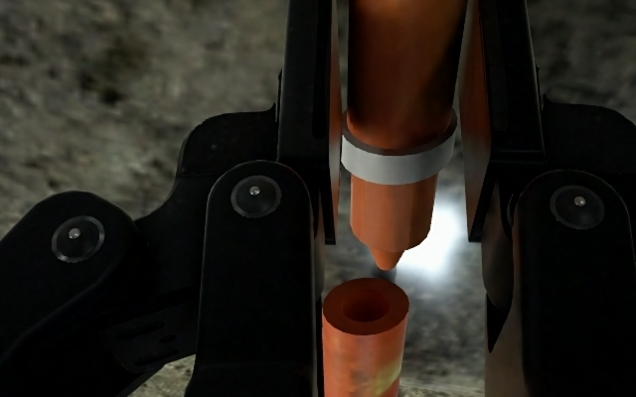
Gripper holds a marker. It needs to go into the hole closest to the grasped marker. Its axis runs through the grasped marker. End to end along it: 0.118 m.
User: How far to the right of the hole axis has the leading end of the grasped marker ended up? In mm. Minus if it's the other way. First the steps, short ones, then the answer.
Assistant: Leading end at (386, 263), hole at (366, 305)
Gap along the axis ≈ 15.2 mm
Pushed straight in, it lands at (382, 316)
Its miss has a component of 17.4 px right
Scale that way ≈ 4.59 px/mm
Offset = 17.4 / 4.59 = 3.8 mm
Final answer: +3.8

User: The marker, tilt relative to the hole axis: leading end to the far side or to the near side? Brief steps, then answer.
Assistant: If it were straight, the marker would be seen about 50° from end-on
It's seen about 42° from end-on
Its back end leans 50 - 42 = 8° to the near side, so its leading end points to the far side
Final answer: far side

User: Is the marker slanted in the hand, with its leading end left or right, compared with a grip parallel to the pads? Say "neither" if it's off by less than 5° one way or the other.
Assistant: neither

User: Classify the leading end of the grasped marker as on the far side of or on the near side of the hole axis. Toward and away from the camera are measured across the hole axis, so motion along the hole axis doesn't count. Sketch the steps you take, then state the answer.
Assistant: Leading end at (386, 263), hole at (366, 305)
Gap along the axis ≈ 15.2 mm
Pushed straight in, it lands at (382, 316)
Its miss has a component of 9.7 px to the near side
Scale that way ≈ 3.22 px/mm
Offset = 9.7 / 3.22 = 3.0 mm
Final answer: near side

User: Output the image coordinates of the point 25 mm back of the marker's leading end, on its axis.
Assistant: (394, 170)

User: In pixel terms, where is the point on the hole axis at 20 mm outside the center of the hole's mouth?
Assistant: (370, 234)

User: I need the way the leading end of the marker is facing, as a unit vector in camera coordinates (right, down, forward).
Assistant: [0.02, 0.73, 0.68]
